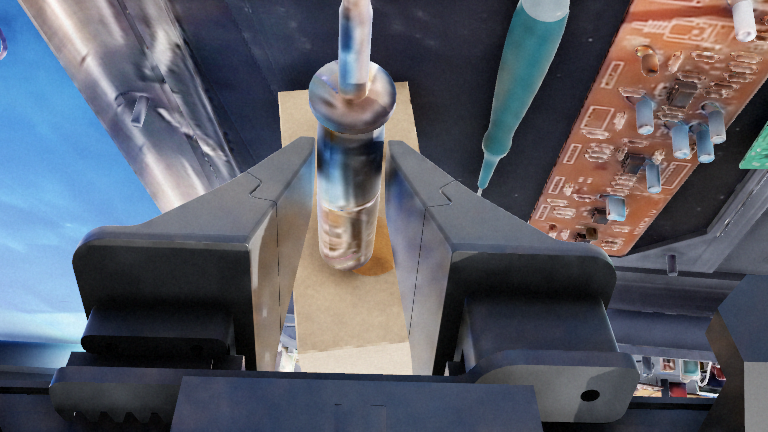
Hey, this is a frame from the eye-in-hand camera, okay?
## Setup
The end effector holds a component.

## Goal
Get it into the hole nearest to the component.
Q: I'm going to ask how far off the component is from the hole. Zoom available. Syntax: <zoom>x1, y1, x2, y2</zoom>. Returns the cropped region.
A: <zoom>260, 110, 490, 340</zoom>
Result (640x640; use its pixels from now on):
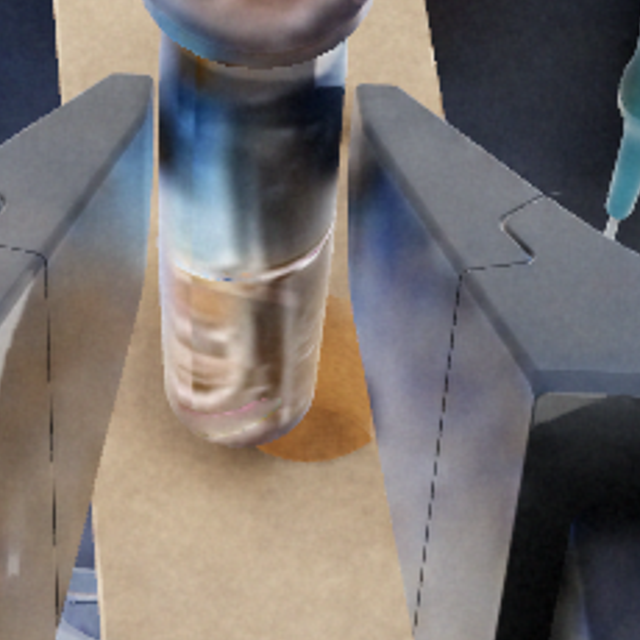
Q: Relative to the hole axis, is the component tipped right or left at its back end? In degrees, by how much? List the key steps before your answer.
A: Leading end at [240, 384]
50 mm back along its center line: [249, 152]
If it were straight, that would be at [232, 155]
The difference has a component of 16.6 px right
At about 10.75 px/mm, that's 16.6 / 10.75 = 1.5 mm
Its back end leans asin(1.5 / 50) = 2° that way, so its leading end points left
Answer: 2° right
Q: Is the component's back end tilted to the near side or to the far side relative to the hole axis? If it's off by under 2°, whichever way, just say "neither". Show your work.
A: If it were straight, the component would be seen about 25° from end-on
It's seen about 26° from end-on
Its back end leans 26 - 25 = 1° to the far side, so its leading end points to the near side
Answer: neither
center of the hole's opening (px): [308, 375]
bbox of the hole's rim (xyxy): [214, 292, 402, 462]
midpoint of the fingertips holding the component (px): [271, 112]
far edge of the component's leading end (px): [240, 317]
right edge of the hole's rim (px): [402, 375]
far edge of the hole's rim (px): [307, 292]
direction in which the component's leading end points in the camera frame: [-0.06, 0.47, 0.88]
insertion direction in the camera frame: [-0.03, 0.46, 0.89]
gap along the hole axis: 1.6 mm
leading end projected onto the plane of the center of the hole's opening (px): [240, 390]
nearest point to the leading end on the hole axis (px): [308, 369]
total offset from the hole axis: 8.1 mm
